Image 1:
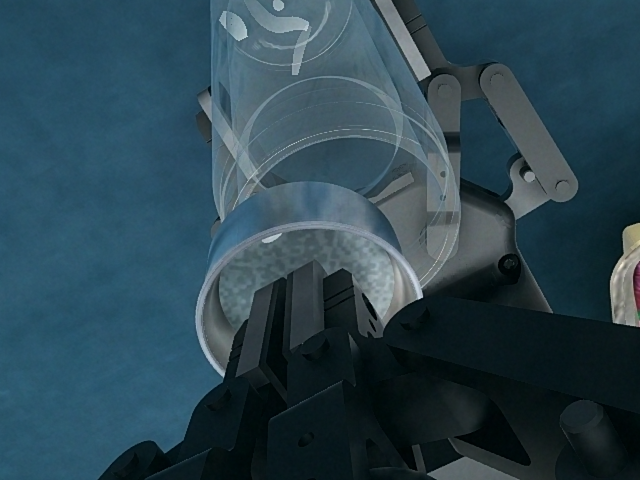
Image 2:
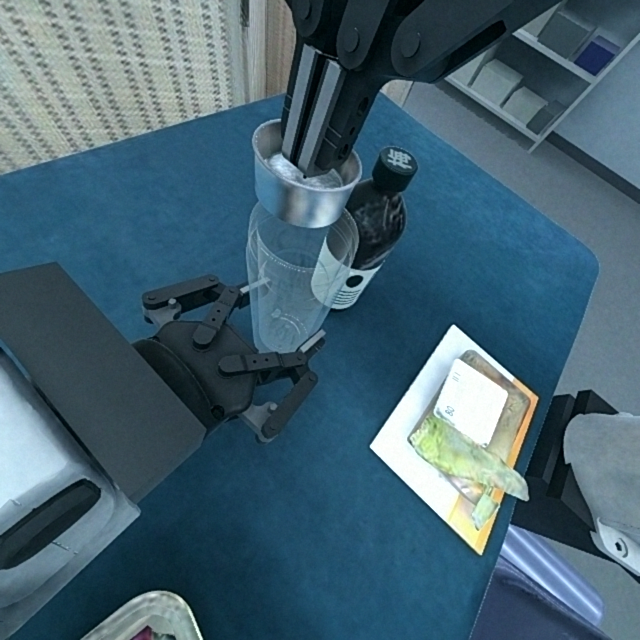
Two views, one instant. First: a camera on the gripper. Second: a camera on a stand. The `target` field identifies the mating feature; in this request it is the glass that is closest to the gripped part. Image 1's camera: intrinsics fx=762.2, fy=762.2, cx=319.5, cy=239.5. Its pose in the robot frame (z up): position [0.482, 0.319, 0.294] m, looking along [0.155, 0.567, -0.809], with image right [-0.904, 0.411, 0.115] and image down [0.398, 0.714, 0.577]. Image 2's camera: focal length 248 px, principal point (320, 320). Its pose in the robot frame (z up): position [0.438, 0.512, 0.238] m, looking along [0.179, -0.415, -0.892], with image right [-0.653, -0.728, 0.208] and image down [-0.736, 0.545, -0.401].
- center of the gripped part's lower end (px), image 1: (304, 266)
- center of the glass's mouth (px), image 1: (345, 231)
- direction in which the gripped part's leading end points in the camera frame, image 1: [-0.08, -0.52, 0.85]
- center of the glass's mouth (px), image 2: (306, 226)
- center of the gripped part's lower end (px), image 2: (301, 194)
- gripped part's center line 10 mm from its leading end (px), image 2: (304, 176)
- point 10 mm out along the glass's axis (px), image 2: (309, 212)
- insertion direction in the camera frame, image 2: [-0.21, 0.40, 0.89]
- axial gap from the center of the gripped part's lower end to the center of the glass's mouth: 11.3 mm
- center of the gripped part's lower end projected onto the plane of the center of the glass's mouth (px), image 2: (298, 211)
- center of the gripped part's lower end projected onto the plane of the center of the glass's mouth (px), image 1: (300, 240)
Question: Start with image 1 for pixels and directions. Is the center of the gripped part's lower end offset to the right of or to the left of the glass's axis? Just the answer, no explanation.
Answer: left
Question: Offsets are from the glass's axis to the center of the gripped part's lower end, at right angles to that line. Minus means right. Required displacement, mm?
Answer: -11.8 mm
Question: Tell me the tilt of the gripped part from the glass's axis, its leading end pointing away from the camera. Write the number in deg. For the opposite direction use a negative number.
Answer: 4
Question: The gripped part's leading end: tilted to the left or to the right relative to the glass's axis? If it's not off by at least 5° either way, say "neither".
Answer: neither
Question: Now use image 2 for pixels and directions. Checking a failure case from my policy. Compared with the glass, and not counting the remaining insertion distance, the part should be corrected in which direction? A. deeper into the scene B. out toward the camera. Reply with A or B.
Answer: B
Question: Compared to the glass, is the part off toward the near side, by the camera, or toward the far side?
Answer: Toward the far side, 10.0 mm.
